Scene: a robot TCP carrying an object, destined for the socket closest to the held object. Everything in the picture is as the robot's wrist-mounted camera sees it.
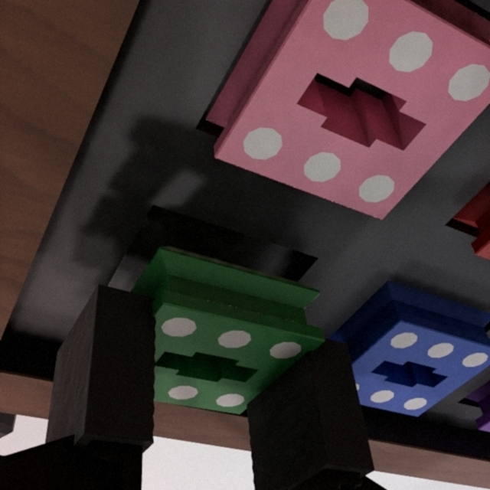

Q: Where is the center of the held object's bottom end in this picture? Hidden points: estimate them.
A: x=203, y=305

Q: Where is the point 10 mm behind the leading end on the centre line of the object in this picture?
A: x=206, y=361

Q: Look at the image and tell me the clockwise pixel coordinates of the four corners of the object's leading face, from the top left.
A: x=162, y=237, x=310, y=279, x=234, y=356, x=102, y=329

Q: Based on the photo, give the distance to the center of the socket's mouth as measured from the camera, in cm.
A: 9.7 cm

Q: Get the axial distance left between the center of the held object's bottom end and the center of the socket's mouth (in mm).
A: 4 mm

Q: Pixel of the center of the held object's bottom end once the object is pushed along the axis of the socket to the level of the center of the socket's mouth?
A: x=202, y=285

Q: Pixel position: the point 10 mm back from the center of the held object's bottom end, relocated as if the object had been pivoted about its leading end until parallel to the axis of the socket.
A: x=206, y=359

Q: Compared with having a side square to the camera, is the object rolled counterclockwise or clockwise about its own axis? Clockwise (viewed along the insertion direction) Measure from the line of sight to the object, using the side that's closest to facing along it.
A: clockwise

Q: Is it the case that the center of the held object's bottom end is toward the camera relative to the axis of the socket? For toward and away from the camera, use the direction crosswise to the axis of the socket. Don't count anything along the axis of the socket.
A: yes

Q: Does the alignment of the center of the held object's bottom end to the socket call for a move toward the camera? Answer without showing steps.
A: no

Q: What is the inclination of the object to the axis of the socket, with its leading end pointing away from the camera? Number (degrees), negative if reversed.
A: -3.6

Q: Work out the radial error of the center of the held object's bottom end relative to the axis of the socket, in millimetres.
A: 1 mm
